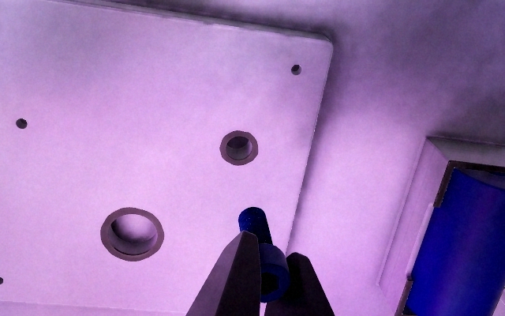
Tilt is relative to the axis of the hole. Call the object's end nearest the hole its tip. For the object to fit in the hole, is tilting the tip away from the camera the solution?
Yes
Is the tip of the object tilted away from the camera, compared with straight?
No
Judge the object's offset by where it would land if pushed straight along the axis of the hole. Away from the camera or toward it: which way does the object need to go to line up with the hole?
toward
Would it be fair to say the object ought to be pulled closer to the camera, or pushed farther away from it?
pulled
